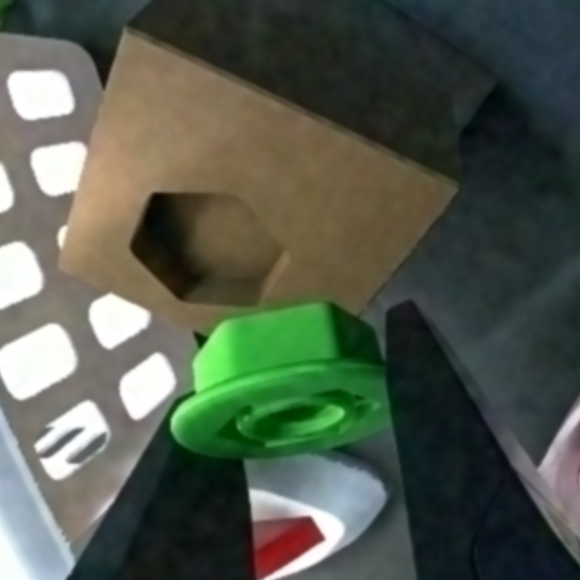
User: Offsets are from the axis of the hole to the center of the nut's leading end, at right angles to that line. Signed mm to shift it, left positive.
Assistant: 15.7 mm
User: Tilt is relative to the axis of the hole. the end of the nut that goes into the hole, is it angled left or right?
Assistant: left
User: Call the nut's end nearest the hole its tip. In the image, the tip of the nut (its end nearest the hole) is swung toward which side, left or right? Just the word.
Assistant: left
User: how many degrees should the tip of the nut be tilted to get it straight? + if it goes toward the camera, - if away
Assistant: -10°
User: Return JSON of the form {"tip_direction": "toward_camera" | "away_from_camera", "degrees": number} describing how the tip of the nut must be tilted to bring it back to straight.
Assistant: {"tip_direction": "away_from_camera", "degrees": 10}
